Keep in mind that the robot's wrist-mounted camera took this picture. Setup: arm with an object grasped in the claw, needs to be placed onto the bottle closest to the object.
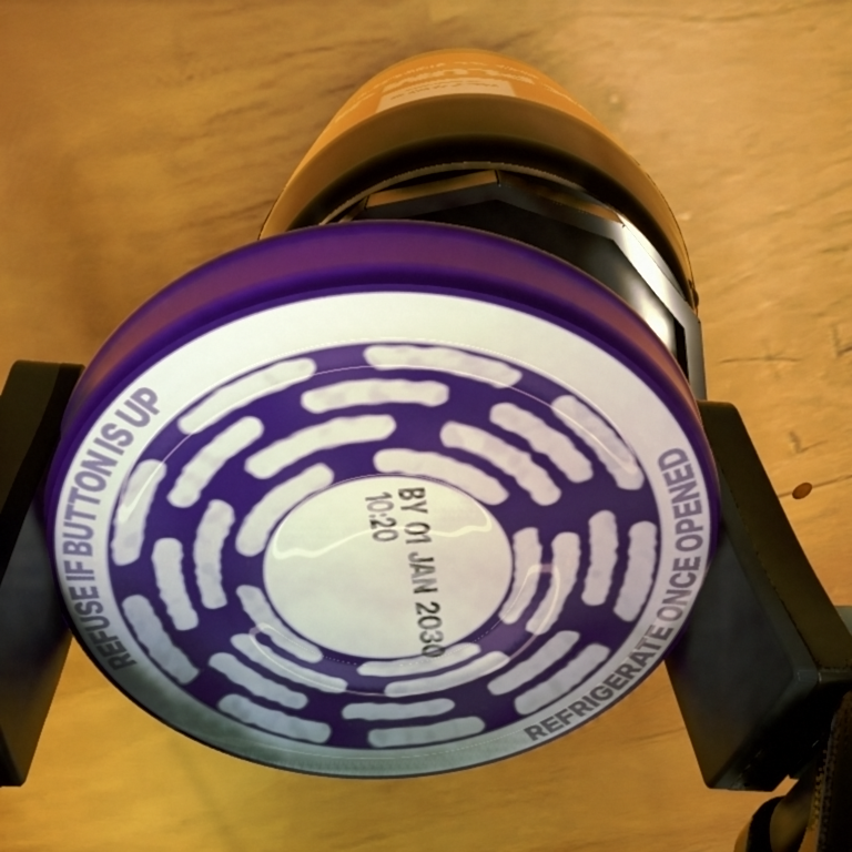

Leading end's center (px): (386, 517)
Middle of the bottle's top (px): (474, 418)
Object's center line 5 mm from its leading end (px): (388, 550)
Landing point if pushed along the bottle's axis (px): (397, 421)
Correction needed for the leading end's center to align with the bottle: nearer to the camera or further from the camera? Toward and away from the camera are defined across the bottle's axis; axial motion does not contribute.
Nearer
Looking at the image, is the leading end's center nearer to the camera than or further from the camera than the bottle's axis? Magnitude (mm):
Further, 1 mm
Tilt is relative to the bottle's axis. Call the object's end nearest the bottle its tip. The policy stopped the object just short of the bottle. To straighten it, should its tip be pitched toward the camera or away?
Its tip should be pitched away from the camera.
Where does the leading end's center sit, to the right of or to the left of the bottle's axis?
Left
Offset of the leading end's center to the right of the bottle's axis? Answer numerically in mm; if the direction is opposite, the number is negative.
-10
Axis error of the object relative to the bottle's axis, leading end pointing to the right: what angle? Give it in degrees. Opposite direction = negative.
-4
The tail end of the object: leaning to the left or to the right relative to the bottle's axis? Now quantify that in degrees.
Right, 4°
